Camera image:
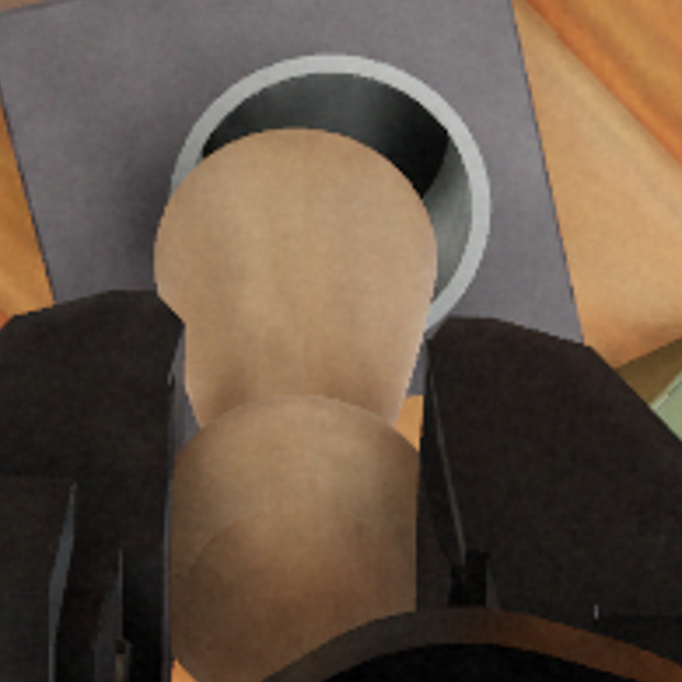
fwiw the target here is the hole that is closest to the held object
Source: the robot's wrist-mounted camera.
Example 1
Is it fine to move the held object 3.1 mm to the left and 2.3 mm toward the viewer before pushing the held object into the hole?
No. That move goes the wrong way. Swing the held object's tail end 3° toward the viewer, pivoting on its leading end. Shift the held object 3.1 mm to the right and 2.3 mm toward the viewer. Then guide it straight in.

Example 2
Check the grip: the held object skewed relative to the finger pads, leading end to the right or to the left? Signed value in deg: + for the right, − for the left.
0
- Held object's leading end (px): x=295, y=261
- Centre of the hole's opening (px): x=329, y=210
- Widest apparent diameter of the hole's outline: 285 px
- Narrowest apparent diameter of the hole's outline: 271 px
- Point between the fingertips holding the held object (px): x=298, y=461
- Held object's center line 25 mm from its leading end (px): x=296, y=385
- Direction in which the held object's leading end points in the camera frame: [0.03, -0.29, 0.96]
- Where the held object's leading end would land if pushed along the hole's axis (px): x=294, y=236
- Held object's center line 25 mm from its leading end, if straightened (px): x=297, y=369
